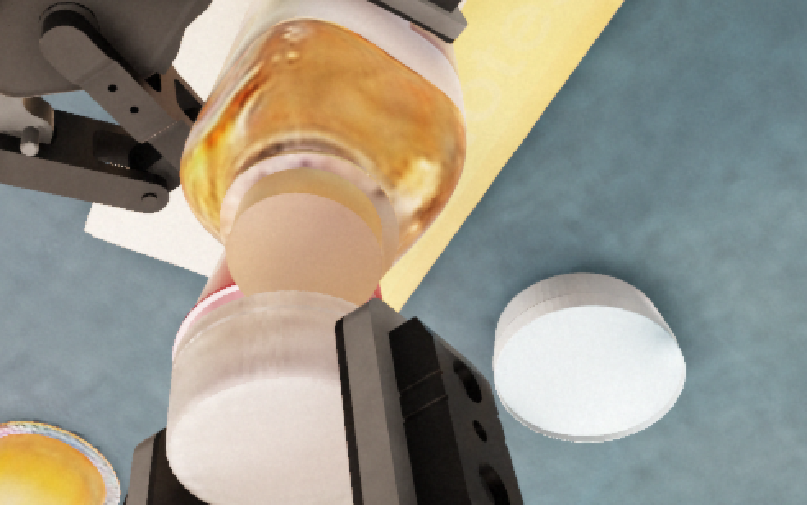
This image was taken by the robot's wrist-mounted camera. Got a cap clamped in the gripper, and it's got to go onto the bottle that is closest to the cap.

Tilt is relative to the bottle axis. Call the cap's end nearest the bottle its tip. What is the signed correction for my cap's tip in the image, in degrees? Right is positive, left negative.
9.8°
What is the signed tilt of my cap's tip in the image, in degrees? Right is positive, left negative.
-9.8°
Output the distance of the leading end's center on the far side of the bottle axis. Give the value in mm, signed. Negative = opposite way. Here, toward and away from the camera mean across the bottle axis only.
0.0
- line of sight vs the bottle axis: 37.2°
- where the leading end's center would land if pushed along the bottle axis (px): [304, 261]
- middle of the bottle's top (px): [303, 261]
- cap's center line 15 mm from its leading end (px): [289, 445]
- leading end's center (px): [286, 368]
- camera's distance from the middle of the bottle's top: 17.6 cm
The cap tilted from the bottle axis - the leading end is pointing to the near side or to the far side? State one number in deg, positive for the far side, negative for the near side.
-6.7
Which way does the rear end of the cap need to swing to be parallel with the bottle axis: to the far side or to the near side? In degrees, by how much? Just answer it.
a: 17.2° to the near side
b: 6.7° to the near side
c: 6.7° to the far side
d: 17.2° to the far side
b
